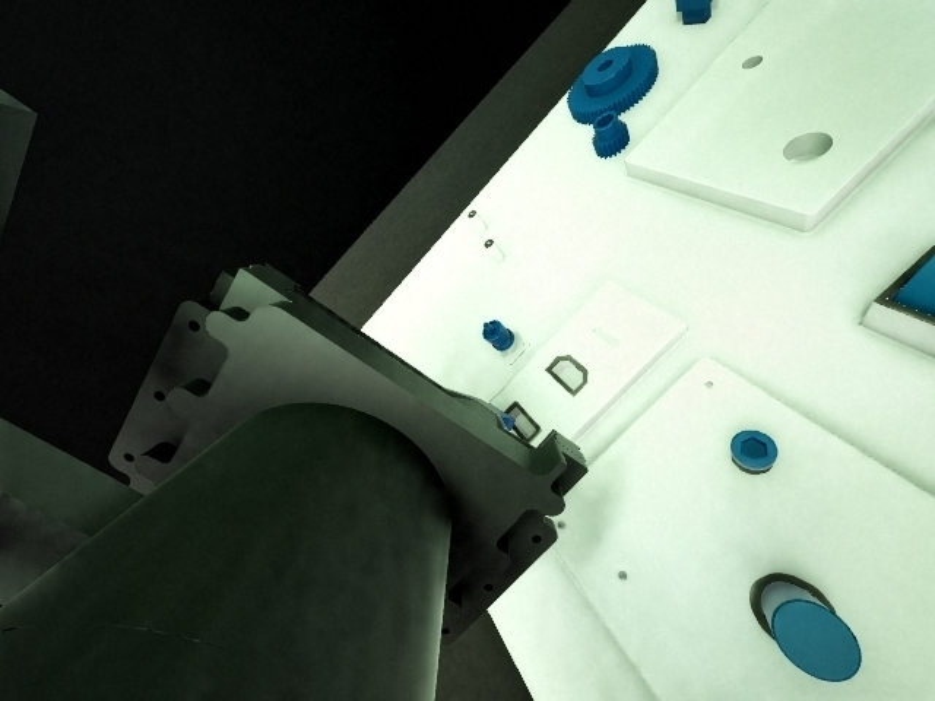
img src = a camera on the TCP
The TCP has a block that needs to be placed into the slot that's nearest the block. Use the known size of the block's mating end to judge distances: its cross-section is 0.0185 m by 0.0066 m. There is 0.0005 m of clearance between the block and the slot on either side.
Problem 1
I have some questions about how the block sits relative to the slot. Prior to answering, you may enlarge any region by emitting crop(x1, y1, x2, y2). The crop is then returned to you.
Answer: crop(440, 360, 590, 510)
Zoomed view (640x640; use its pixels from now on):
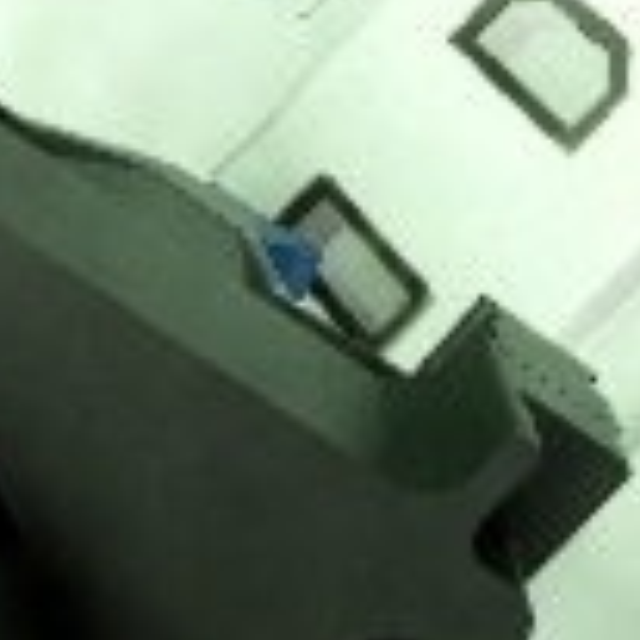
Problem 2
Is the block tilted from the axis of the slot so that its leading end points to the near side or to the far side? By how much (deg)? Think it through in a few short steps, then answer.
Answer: Leading end at (257, 241)
10 mm back along its center line: (217, 239)
If it were straight, that would be at (219, 221)
The difference has a component of 5.4 px to the near side
At about 6.78 px/mm, that's 5.4 / 6.78 = 0.8 mm
Its back end leans asin(0.8 / 10) = 5° that way, so its leading end points to the far side
Answer: 5 deg to the far side
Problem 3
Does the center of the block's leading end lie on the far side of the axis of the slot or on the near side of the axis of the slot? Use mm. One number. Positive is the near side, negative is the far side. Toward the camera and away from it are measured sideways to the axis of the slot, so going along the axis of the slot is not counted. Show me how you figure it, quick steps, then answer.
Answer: Leading end at (257, 241), slot at (346, 264)
Gap along the axis ≈ 6.4 mm
Pushed straight in, it lands at (280, 253)
Its miss has a component of 63.6 px to the far side
Scale that way ≈ 6.77 px/mm
Offset = 63.6 / 6.77 = 9.4 mm
Answer: -9.4
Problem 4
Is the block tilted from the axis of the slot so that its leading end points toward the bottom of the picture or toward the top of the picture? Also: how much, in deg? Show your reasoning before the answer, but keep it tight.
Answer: Leading end at (257, 241)
10 mm back along its center line: (217, 239)
If it were straight, that would be at (219, 221)
The difference has a component of 16.8 px toward the bottom of the picture
At about 8.16 px/mm, that's 16.8 / 8.16 = 2.1 mm
Its back end leans asin(2.1 / 10) = 12° that way, so its leading end points toward the top of the picture
Answer: 12 deg up
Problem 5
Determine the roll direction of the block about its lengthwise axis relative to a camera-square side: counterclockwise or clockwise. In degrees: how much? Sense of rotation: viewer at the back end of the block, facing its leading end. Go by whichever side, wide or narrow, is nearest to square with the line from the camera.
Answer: 27 deg clockwise
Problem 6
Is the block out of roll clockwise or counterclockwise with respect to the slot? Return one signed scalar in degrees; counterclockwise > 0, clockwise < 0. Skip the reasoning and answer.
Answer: +15
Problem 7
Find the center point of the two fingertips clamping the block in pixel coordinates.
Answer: (174, 230)
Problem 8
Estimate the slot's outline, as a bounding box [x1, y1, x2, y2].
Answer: [283, 192, 413, 340]
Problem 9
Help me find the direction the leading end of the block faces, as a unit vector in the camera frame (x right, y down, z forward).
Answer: [0.57, 0.17, 0.80]
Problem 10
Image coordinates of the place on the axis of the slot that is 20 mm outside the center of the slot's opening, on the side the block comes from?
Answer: (273, 224)
